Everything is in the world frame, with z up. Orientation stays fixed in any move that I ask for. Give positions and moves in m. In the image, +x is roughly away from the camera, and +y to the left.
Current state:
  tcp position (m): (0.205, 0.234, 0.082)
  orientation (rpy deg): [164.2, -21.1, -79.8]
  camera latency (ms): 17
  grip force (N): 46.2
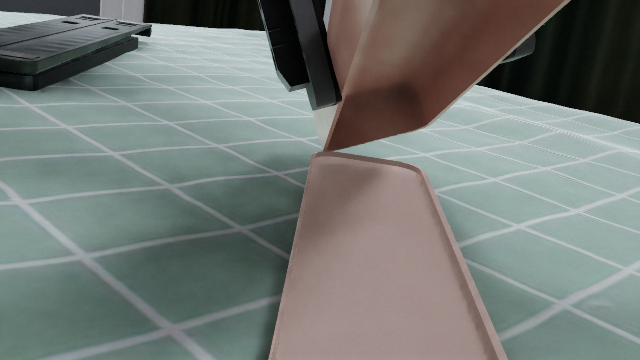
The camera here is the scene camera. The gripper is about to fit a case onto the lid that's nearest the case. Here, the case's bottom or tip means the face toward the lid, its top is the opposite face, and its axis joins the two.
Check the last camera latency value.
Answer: 17 ms

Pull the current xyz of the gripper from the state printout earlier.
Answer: (0.205, 0.234, 0.082)

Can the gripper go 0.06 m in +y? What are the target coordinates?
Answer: (0.205, 0.294, 0.082)
